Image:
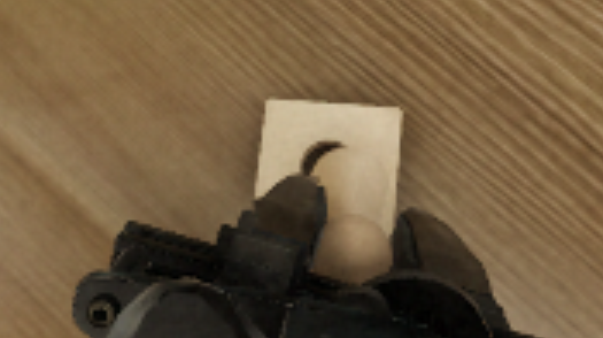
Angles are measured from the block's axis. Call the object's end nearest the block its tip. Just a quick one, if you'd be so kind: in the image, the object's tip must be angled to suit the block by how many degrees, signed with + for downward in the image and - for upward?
+27°

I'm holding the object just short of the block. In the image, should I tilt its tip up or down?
Down

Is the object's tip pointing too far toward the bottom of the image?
No

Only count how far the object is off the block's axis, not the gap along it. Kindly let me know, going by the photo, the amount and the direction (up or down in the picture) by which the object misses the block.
Down, 6 mm

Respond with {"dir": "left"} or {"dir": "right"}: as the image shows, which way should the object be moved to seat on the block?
{"dir": "left"}

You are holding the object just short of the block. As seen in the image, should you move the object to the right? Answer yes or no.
No

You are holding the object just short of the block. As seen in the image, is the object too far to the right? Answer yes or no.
Yes
